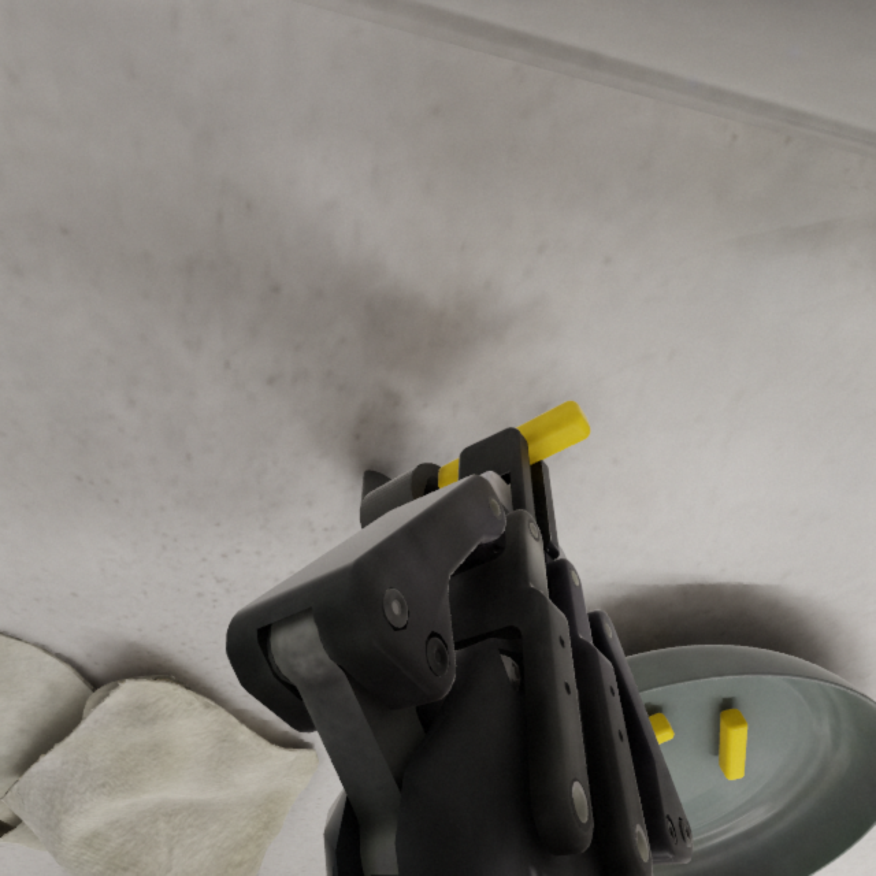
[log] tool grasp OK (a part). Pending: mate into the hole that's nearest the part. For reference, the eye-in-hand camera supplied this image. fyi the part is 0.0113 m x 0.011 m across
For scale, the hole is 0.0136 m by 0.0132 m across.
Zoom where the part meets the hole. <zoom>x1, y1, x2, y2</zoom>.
<zoom>380, 420, 550, 590</zoom>
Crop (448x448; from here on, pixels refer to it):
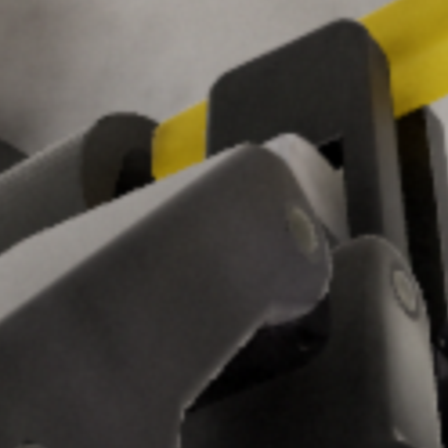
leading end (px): (167, 175)
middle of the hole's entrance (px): (154, 204)
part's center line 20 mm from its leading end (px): (298, 109)
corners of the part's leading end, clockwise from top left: (146, 125), (190, 174), (188, 227), (143, 177)
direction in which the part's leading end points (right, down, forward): [-0.82, 0.45, 0.36]
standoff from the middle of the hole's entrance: 2.0 mm
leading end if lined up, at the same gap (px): (165, 198)
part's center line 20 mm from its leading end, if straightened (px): (284, 117)
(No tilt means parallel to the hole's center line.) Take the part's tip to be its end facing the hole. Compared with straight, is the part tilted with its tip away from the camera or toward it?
It's tilted with its tip toward the camera.
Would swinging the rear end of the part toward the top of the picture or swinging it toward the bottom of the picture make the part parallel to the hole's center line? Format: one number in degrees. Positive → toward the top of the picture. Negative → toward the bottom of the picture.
0
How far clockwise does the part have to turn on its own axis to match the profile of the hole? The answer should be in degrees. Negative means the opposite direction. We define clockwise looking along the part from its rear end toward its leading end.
0
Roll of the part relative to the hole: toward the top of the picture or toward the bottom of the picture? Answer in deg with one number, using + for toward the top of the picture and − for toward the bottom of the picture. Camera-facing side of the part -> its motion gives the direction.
0
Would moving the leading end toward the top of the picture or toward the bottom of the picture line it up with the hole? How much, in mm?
down, 2.6 mm
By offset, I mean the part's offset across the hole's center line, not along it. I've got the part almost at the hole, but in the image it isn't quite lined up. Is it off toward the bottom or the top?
top
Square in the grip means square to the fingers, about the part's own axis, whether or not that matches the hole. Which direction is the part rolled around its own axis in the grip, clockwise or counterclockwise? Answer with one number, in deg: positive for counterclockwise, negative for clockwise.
-3
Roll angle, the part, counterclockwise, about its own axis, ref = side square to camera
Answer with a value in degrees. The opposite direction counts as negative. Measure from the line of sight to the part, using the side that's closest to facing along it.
35
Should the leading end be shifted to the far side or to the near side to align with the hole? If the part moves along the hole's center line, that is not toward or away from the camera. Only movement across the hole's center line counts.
near side
